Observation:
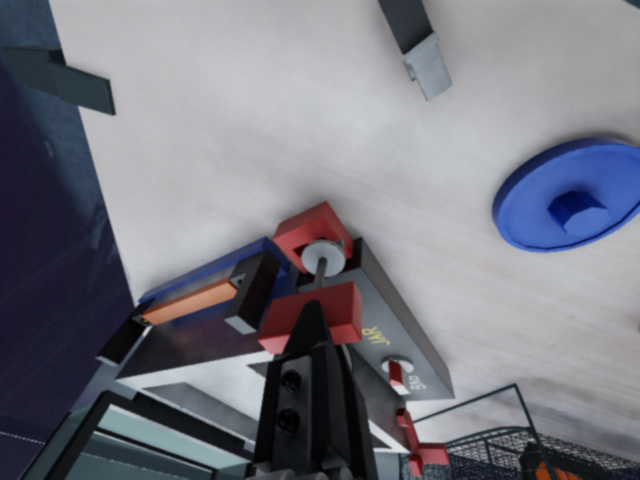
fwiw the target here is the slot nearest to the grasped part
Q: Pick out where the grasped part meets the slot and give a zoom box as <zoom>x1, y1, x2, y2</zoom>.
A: <zoom>260, 200, 430, 370</zoom>
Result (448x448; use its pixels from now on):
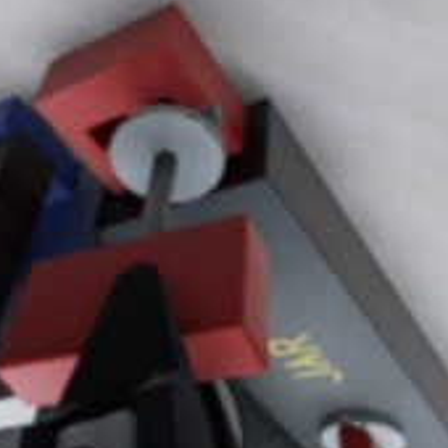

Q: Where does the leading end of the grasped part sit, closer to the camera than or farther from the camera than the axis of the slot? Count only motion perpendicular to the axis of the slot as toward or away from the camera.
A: Closer

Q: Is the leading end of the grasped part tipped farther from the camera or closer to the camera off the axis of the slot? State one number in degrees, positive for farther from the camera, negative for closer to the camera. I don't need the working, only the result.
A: 6

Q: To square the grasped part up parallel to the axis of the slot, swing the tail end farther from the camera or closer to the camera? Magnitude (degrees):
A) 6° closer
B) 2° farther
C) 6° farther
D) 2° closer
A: C

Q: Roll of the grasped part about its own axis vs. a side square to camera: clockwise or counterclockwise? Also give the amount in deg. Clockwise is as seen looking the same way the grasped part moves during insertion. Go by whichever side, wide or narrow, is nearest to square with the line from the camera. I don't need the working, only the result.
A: Counterclockwise, 33°

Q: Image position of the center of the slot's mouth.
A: (134, 124)

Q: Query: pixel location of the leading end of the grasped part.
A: (173, 120)

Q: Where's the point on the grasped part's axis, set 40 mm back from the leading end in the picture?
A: (149, 242)

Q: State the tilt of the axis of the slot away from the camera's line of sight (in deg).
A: 43°

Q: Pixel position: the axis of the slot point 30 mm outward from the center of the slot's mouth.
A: (111, 212)

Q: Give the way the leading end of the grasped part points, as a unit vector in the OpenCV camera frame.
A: [0.14, -0.56, 0.82]

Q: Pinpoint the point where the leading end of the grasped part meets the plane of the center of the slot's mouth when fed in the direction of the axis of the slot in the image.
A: (178, 98)

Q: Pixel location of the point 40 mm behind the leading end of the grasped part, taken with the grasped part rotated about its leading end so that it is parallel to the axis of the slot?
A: (147, 255)
